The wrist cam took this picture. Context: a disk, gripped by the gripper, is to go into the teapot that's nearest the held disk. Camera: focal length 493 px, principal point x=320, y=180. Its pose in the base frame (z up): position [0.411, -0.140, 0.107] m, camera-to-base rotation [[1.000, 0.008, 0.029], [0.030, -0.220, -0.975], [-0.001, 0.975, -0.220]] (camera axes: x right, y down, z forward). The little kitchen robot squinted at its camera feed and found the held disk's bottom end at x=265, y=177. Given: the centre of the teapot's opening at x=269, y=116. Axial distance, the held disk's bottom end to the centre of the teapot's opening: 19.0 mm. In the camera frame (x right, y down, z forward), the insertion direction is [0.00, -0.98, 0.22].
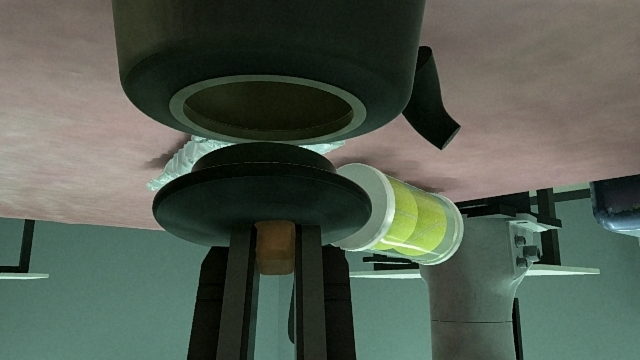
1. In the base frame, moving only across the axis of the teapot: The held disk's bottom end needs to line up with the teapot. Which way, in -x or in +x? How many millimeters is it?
+x, 0.8 mm
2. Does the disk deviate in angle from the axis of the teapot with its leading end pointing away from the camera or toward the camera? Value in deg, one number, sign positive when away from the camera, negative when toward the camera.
13
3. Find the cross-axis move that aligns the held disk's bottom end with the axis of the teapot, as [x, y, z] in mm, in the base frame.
[0.8, -0.6, 0.0]
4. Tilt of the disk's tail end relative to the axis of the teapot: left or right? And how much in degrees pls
right, 1 degree
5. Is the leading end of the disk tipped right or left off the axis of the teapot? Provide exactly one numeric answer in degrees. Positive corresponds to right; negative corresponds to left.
-1
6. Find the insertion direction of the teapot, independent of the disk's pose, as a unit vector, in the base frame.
[0.00, 0.00, -1.00]
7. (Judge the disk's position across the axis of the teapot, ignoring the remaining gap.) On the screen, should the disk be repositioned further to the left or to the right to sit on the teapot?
It should be repositioned further to the right.
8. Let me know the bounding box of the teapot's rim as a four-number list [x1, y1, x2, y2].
[182, 82, 353, 141]
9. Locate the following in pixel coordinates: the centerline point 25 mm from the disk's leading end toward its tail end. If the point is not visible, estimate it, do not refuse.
x=264, y=261
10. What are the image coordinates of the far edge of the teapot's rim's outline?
x=268, y=141
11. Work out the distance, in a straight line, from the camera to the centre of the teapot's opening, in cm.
15.0 cm
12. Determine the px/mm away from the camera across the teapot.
1.1
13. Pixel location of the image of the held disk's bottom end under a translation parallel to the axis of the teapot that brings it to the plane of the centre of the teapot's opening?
x=266, y=115
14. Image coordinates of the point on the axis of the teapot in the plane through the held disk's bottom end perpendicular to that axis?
x=268, y=178
